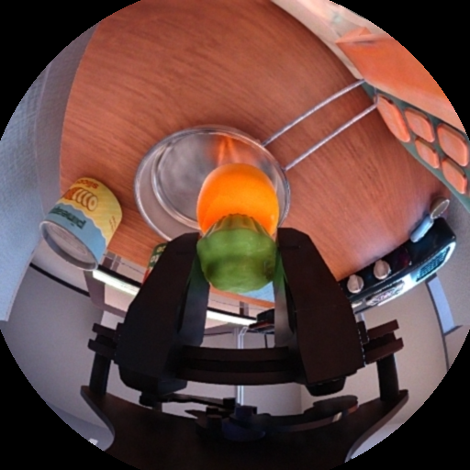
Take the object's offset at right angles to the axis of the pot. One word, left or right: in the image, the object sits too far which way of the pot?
right

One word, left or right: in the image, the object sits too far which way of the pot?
right

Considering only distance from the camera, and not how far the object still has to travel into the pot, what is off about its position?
It is too close to the camera

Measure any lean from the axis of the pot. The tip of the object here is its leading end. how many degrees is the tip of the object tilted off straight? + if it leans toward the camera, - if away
-1.9°

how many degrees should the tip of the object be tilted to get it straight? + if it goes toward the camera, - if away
+1.9°
